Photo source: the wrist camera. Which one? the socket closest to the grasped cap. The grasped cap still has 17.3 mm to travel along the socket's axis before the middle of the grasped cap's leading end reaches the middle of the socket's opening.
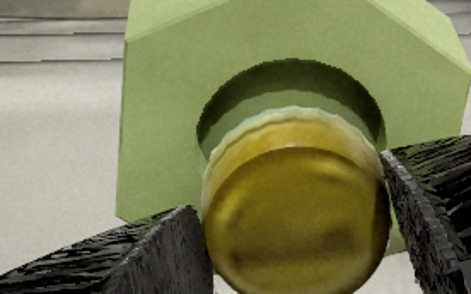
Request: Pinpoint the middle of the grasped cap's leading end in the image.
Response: (294, 192)

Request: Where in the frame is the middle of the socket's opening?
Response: (291, 146)

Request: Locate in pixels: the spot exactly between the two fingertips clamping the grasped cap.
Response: (295, 208)

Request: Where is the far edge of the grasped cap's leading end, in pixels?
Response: (303, 272)

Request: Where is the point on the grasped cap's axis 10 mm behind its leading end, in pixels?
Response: (297, 220)

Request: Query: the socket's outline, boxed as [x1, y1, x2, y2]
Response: [194, 58, 387, 227]

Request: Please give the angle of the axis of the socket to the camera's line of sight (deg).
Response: 29

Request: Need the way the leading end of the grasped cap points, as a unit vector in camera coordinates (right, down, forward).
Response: [-0.10, -0.41, 0.91]

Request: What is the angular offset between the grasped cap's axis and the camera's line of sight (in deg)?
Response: 25

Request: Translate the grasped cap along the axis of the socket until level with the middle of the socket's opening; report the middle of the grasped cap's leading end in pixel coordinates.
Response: (288, 138)

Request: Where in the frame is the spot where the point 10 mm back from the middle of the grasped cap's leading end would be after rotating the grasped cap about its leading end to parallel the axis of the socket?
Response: (298, 227)

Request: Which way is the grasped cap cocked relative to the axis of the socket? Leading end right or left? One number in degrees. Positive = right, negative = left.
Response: 0

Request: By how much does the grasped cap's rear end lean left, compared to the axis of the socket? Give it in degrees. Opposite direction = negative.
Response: 0

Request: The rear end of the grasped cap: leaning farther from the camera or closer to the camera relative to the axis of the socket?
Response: closer

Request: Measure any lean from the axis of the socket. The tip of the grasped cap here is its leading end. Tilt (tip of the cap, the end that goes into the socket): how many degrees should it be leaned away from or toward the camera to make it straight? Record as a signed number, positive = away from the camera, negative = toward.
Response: -6°

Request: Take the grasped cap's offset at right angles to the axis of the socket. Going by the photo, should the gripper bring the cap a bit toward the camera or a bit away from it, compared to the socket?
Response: A bit away from the camera, 1.6 mm.
